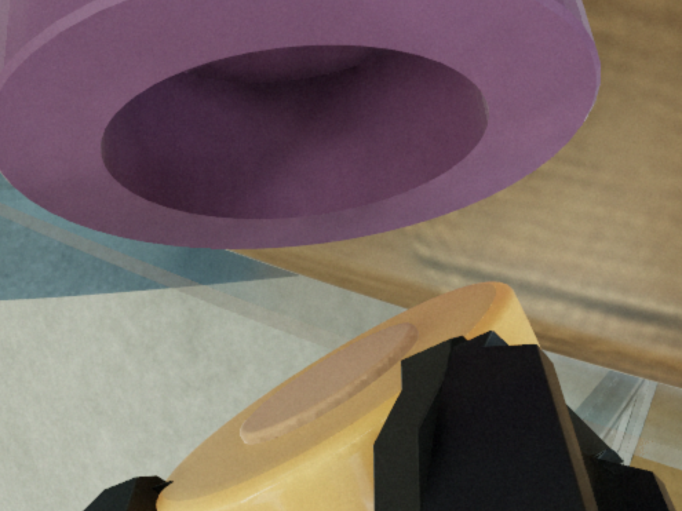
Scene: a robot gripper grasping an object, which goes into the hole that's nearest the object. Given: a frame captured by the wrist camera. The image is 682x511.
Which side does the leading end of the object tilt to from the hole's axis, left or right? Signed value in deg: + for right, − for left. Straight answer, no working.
-26

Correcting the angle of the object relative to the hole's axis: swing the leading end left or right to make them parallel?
right

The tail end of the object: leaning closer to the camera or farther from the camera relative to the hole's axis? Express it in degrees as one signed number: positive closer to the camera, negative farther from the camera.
-21

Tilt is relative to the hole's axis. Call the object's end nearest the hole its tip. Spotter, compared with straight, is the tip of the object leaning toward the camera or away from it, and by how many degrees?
Toward the camera, 21°

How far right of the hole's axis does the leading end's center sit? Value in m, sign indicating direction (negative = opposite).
-0.0002

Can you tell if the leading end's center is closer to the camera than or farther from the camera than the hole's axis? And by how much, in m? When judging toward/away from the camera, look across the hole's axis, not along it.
farther, 0.0005 m

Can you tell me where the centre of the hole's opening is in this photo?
(296, 148)

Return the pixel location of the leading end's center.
(320, 377)

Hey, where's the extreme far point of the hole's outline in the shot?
(303, 216)

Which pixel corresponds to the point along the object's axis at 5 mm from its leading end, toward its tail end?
(349, 423)

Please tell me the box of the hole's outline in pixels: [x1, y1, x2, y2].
[101, 44, 488, 218]

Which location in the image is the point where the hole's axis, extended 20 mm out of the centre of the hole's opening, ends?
(319, 351)

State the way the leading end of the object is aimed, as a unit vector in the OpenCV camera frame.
[-0.53, -0.85, 0.06]

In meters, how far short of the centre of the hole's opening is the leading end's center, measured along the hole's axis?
0.0223 m

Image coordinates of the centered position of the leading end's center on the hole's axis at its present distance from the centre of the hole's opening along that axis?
(322, 376)

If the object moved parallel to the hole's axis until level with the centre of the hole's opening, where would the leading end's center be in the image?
(294, 150)

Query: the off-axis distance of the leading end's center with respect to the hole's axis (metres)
0.0005 m
